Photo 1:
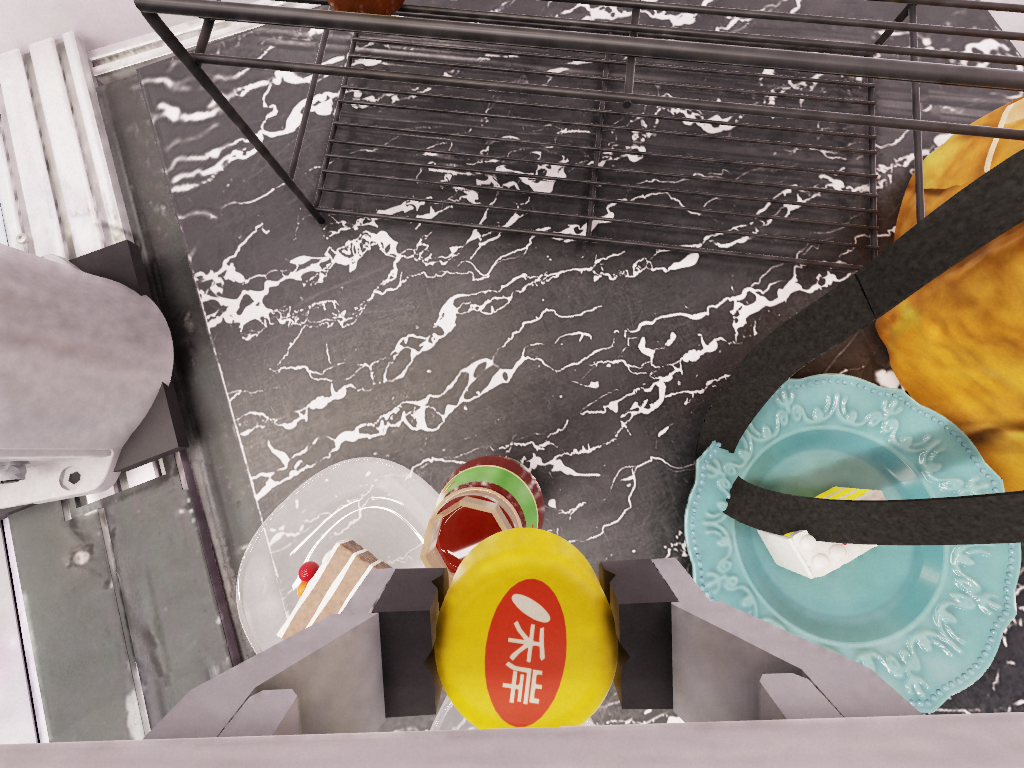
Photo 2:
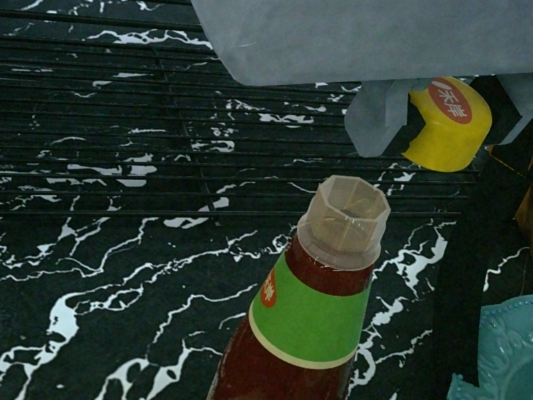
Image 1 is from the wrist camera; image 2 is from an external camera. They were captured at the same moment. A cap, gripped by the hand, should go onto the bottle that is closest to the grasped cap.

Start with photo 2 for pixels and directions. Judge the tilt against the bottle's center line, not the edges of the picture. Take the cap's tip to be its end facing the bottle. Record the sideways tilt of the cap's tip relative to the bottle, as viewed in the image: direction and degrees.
Left, 4°
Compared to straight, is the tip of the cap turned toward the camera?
No
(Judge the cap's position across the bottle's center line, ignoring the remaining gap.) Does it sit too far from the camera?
Yes.
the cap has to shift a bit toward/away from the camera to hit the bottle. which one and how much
toward, 7 mm
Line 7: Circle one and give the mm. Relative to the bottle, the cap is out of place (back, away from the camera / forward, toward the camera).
Back, away from the camera, 7 mm
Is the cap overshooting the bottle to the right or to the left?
right
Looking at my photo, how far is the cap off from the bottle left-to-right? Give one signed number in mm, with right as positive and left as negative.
+15 mm
